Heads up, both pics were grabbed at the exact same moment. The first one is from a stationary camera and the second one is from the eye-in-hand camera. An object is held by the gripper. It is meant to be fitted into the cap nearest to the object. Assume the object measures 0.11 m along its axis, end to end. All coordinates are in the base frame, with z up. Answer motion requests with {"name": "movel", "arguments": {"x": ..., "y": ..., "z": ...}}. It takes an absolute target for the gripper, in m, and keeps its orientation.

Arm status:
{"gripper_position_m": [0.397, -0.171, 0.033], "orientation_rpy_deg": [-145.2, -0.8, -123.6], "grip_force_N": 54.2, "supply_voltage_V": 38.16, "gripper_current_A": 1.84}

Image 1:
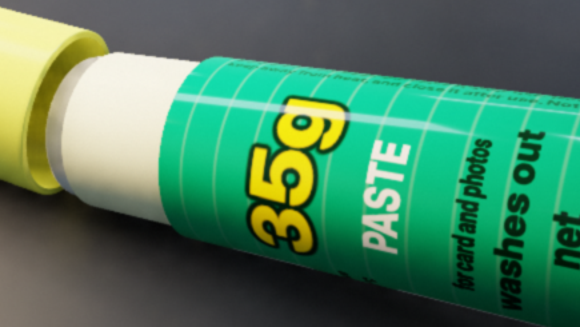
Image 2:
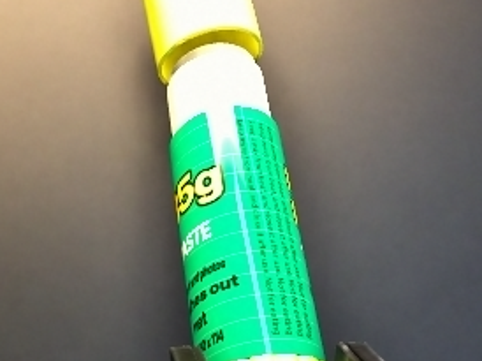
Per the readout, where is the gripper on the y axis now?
-0.171 m
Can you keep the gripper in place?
{"name": "movel", "arguments": {"x": 0.397, "y": -0.171, "z": 0.033}}
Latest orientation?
[-145.2, -0.8, -123.6]
